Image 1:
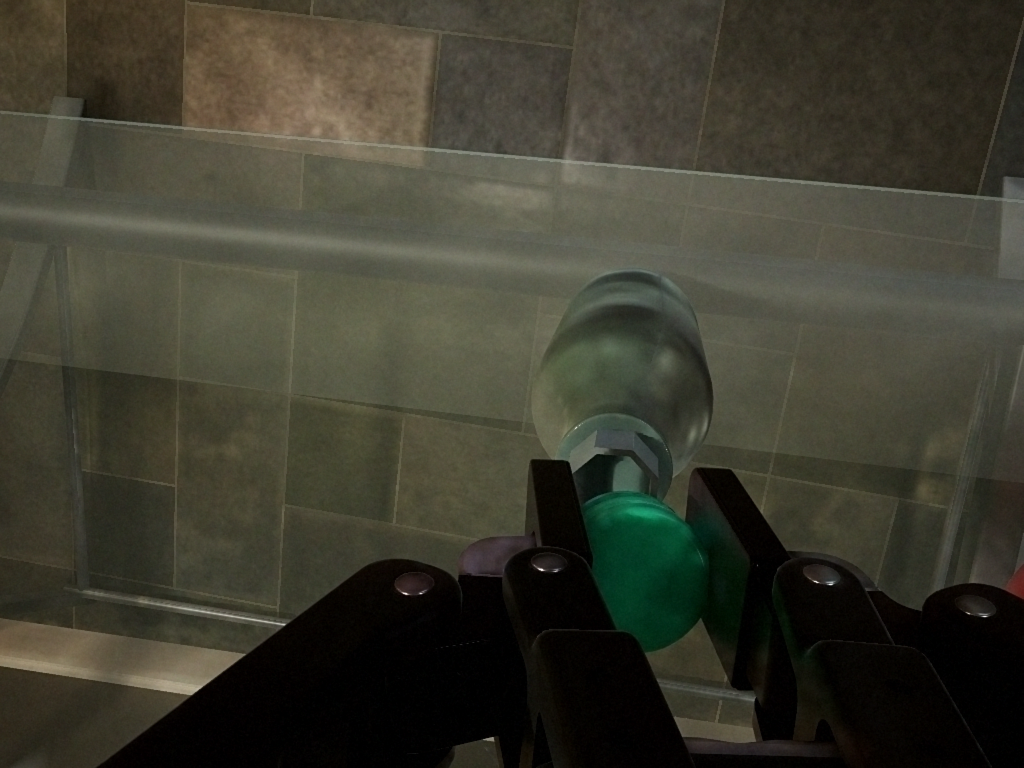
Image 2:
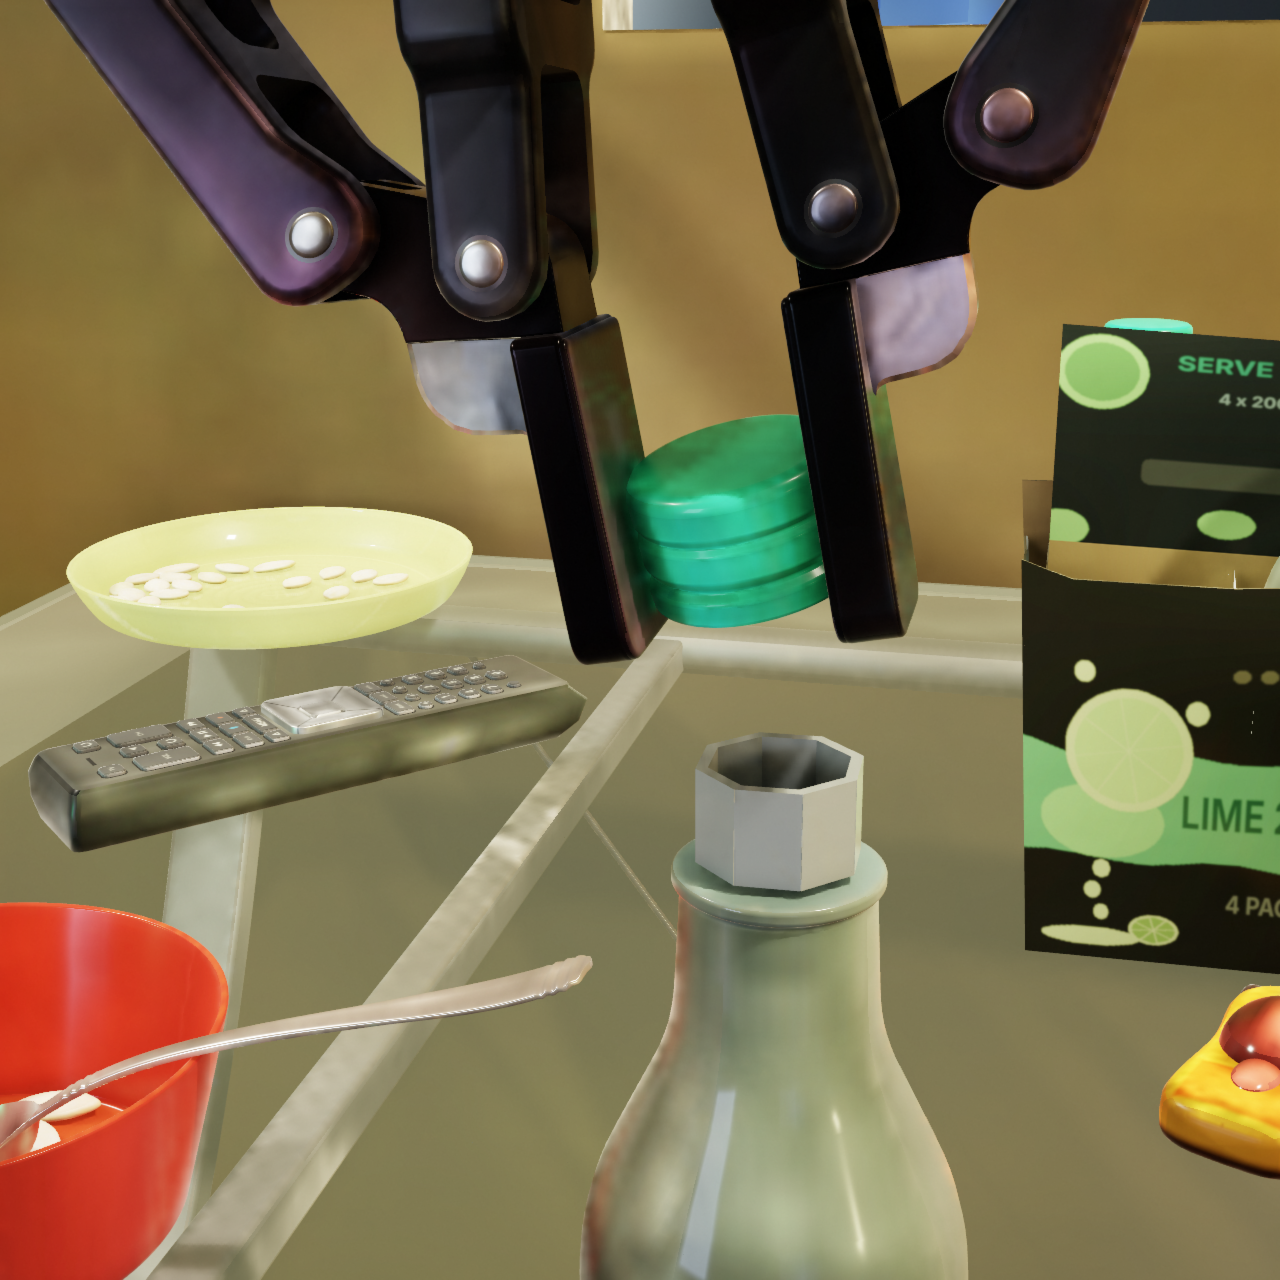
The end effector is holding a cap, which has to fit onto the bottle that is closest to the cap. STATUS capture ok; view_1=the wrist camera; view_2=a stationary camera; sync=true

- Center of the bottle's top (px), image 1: (610, 492)
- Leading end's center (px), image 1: (622, 558)
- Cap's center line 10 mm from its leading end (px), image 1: (633, 573)
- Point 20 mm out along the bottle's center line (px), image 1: (605, 532)
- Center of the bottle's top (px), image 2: (780, 761)
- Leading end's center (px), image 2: (759, 576)
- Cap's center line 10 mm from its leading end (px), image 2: (739, 499)
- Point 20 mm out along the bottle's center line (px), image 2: (783, 598)
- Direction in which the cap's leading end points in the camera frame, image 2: [0.25, 0.87, 0.42]
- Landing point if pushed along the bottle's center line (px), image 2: (757, 747)
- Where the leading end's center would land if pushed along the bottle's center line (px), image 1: (625, 513)
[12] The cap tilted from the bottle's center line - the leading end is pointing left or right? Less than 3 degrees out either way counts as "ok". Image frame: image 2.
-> Right
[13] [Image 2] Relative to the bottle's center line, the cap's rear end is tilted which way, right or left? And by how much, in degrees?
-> 13.5 degrees left
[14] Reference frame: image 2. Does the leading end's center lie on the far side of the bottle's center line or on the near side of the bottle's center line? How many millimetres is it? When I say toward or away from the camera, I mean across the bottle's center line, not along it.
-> 4.6 mm to the far side
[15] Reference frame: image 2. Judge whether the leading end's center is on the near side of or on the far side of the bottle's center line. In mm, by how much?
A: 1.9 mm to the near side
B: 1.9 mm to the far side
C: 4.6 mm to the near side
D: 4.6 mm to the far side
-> D
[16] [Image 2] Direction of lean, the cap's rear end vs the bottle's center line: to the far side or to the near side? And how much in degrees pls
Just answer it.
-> 9.4 degrees to the near side
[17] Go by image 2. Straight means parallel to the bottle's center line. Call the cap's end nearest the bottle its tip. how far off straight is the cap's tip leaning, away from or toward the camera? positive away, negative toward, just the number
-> +9.4°
